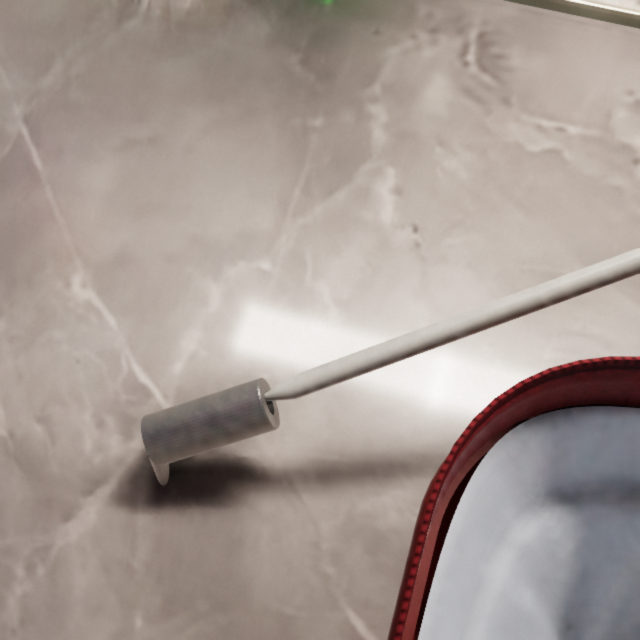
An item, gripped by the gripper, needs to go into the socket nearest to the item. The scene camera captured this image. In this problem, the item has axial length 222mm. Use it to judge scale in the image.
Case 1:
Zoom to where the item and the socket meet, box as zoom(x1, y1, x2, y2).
zoom(220, 330, 350, 460)
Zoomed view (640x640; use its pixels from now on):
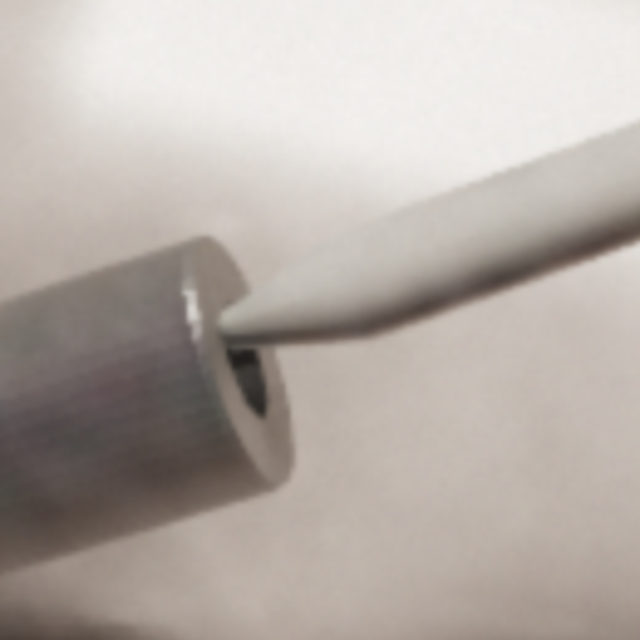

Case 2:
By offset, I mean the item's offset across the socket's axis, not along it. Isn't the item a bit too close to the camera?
Yes

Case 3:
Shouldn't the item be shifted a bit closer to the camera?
No

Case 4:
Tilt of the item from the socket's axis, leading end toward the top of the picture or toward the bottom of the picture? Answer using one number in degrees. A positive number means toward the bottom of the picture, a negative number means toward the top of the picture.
2

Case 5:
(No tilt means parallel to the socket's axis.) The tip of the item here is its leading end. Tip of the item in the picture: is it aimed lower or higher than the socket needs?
lower
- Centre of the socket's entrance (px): (244, 360)
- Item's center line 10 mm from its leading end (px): (384, 274)
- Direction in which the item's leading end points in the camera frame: [-0.93, 0.35, 0.13]

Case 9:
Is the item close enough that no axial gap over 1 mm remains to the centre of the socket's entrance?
Yes
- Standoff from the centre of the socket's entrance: 0.1 mm
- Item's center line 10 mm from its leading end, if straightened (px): (385, 282)
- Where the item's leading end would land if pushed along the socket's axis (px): (219, 335)
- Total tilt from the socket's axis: 4°
